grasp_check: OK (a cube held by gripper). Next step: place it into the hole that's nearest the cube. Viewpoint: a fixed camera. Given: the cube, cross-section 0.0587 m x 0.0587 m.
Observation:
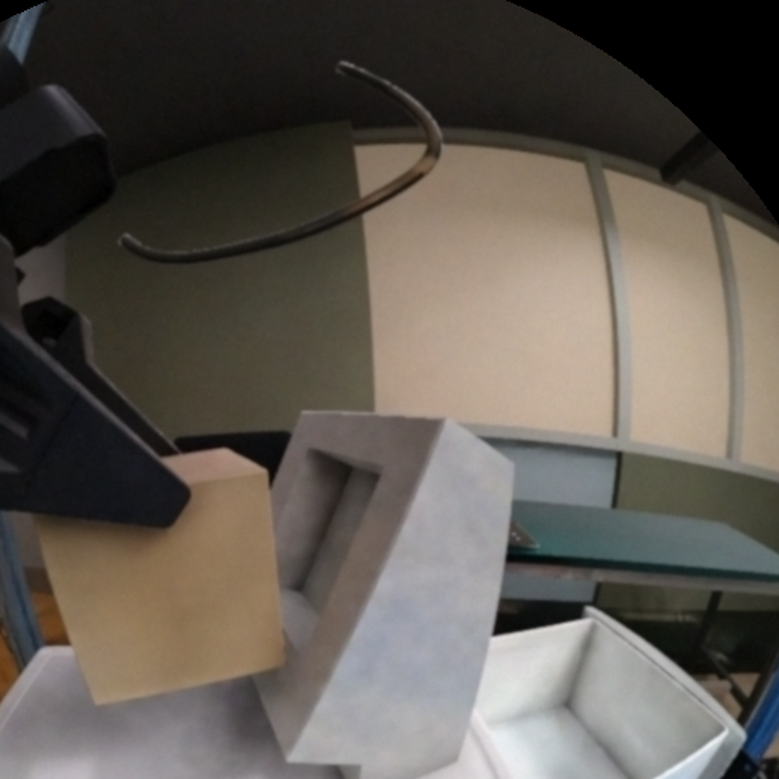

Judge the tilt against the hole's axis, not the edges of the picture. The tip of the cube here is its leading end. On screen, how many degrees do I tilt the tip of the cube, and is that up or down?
27°, down

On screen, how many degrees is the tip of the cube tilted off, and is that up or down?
27°, up

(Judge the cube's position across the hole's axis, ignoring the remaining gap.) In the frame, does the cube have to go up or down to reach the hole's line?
It has to go up in the frame.

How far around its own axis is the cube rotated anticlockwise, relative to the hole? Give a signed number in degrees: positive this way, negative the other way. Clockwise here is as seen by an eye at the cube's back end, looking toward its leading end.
-1

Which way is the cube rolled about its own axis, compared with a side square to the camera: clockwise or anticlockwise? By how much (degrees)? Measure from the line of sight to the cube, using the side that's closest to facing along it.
Clockwise, 20 degrees

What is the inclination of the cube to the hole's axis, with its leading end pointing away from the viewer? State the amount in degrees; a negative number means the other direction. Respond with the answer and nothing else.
-5
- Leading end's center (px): [252, 544]
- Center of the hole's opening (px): [306, 536]
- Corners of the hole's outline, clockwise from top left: [308, 446], [384, 466], [301, 657], [255, 581]
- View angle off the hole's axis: 66 degrees
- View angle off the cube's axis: 79 degrees
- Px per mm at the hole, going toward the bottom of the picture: 2.9
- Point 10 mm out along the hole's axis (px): [280, 527]
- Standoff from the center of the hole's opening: 17 mm
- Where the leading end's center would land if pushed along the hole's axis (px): [296, 558]
